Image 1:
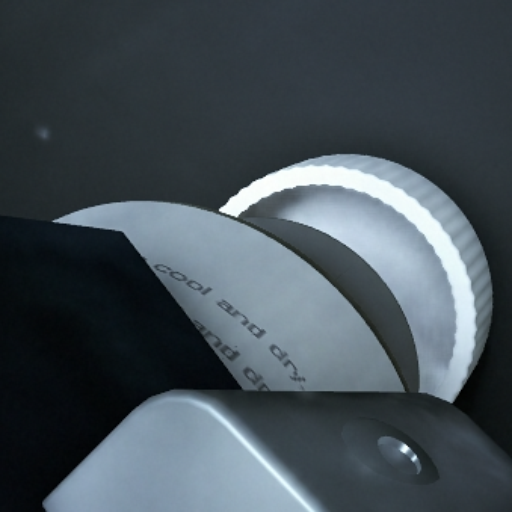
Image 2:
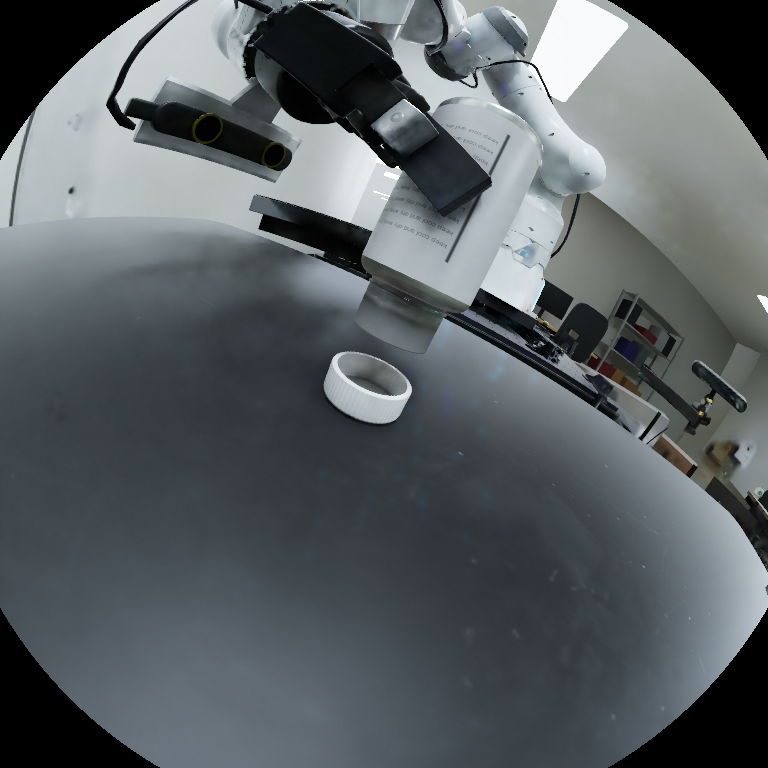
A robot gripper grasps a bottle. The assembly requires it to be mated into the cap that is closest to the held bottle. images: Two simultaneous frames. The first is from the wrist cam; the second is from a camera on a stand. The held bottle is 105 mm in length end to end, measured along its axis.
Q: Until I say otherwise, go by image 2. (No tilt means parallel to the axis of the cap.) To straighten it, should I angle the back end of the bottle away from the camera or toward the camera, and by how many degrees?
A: Toward the camera, 4 degrees
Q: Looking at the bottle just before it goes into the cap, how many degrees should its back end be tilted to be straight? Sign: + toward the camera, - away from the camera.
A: +4°
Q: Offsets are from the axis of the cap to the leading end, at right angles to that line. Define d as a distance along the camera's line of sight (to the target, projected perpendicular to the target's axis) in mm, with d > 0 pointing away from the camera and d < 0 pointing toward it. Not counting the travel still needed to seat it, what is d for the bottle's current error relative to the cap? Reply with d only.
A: 0.7
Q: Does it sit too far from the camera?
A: Yes.
